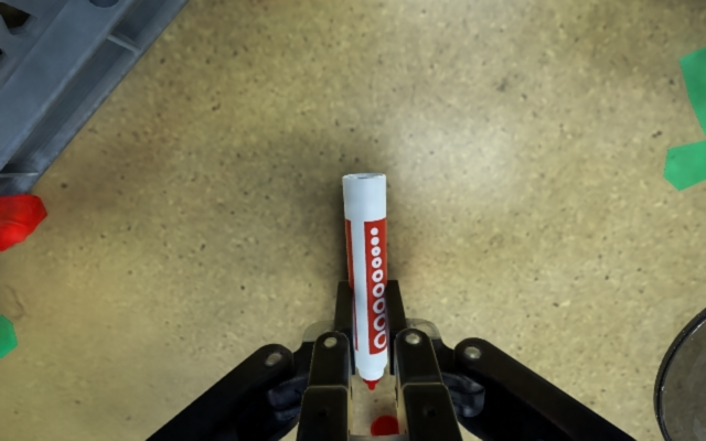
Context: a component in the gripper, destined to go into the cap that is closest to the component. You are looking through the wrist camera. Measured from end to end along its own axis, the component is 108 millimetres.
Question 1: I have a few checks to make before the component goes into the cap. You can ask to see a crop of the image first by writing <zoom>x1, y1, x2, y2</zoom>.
<zoom>280, 261, 460, 441</zoom>
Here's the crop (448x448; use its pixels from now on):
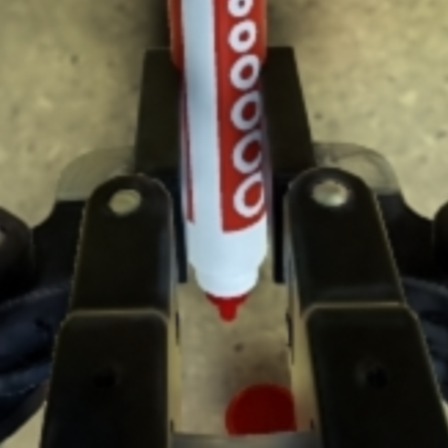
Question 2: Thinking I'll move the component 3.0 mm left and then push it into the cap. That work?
Not yet. That move goes the wrong way. Tilt the component's tail end 8 deg left and 5 deg away from the camera, pivoting on its leading end. Move the component 3.0 mm right. Then slide it straight in.
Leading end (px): (228, 315)
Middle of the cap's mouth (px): (263, 414)
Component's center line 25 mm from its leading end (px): (224, 209)
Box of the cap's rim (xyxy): [232, 388, 295, 443]
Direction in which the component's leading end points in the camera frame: [0.05, 0.96, 0.26]
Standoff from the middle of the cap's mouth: 24.1 mm
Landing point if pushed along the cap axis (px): (248, 414)
